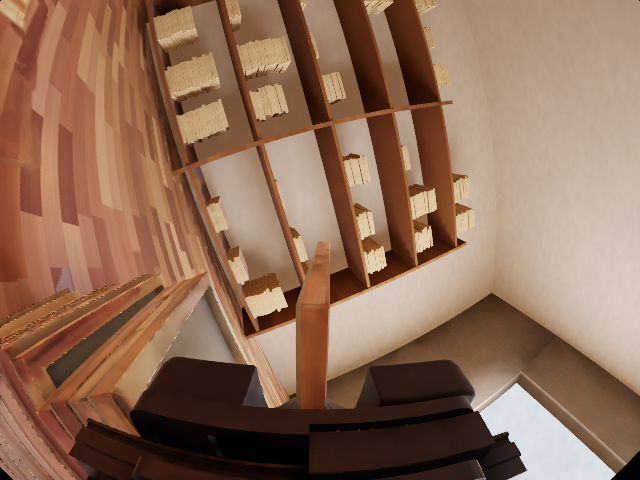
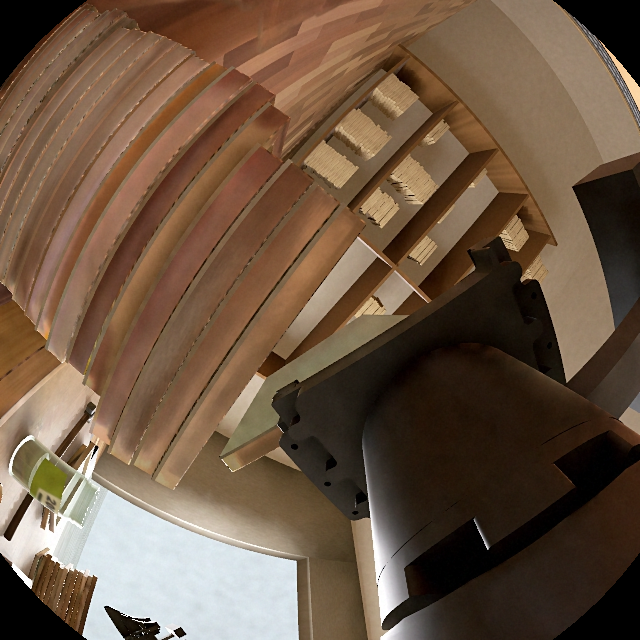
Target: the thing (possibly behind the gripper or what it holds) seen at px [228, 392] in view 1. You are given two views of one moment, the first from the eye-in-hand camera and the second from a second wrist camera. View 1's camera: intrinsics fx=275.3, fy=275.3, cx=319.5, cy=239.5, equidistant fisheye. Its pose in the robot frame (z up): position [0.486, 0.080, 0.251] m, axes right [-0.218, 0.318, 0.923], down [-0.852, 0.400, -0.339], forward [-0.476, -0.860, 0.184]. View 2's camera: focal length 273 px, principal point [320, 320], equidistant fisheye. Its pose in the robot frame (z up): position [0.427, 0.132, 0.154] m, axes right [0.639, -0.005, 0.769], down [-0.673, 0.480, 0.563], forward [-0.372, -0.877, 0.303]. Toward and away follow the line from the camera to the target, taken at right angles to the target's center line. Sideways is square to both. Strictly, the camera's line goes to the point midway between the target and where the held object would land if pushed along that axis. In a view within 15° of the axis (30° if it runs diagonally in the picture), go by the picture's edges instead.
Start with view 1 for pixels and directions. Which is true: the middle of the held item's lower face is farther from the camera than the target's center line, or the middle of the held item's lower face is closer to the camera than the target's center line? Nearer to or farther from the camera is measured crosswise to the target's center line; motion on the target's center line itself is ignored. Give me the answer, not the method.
Farther
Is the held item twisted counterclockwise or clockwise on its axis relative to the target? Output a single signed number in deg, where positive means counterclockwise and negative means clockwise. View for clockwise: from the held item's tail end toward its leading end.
-1.0
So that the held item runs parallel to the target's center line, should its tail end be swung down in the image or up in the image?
Up
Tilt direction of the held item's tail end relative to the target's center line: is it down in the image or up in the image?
Down
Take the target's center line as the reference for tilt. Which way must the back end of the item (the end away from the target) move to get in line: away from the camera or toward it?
Away from the camera
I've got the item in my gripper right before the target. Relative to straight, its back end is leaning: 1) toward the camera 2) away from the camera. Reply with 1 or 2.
1
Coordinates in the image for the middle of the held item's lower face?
[310, 348]
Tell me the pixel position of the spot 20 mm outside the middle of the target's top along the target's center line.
[251, 385]
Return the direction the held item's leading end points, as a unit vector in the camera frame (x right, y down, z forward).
[-1.00, -0.03, 0.03]
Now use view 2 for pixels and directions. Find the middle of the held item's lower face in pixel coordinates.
[317, 360]
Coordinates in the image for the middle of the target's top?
[253, 322]
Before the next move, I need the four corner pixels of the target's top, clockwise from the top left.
[296, 246], [370, 222], [173, 491], [219, 353]
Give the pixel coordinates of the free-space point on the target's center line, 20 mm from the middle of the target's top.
[273, 335]
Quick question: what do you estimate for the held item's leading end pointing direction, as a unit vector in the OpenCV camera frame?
[-0.55, -0.83, -0.05]
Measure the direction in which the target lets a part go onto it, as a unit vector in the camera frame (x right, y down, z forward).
[-0.77, -0.56, -0.30]
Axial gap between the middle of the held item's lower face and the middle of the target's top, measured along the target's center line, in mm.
74.7 mm
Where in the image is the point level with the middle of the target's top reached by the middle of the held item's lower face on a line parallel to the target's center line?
[253, 316]
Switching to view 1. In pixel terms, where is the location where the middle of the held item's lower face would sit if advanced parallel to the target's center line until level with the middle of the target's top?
[231, 376]
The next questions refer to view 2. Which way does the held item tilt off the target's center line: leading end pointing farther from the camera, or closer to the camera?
Farther
